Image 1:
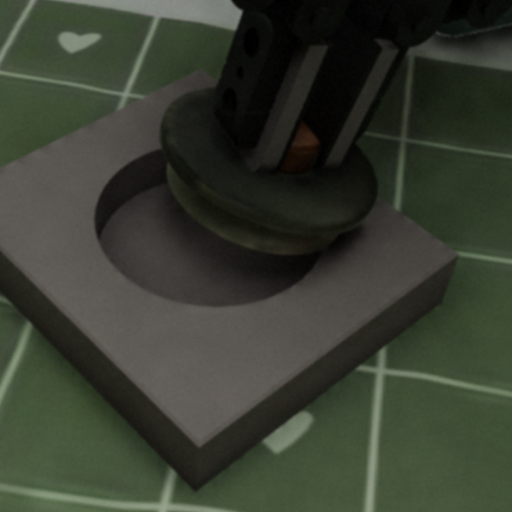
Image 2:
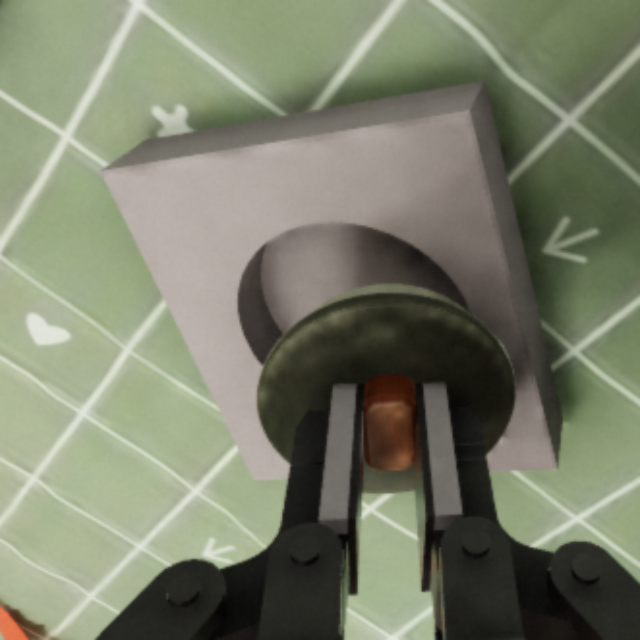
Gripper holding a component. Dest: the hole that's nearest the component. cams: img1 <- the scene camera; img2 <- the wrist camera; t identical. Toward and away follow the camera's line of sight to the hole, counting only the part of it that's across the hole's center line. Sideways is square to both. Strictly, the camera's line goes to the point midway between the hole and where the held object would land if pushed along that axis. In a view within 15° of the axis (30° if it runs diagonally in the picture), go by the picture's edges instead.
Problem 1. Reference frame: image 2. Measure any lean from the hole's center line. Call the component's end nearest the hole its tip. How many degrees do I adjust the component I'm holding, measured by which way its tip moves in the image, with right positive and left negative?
15°
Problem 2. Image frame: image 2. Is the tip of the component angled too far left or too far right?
Too far left
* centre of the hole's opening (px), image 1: (211, 218)
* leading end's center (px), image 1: (255, 193)
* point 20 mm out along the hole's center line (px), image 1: (215, 161)
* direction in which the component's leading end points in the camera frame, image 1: [-0.30, 0.71, 0.64]
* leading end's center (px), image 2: (388, 365)
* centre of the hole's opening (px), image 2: (354, 330)
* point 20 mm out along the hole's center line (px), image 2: (327, 382)
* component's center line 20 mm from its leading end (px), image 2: (389, 424)
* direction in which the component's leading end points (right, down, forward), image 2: [-0.11, -0.49, 0.87]
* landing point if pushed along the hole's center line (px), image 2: (397, 346)
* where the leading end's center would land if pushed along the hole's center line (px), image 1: (252, 214)
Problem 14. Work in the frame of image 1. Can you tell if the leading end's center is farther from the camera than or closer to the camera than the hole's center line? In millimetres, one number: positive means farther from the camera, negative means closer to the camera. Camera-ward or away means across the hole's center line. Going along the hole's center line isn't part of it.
3
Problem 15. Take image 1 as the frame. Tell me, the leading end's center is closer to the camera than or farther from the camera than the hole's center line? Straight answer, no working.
farther
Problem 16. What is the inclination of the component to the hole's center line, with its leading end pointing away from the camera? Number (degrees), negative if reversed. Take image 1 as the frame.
-8
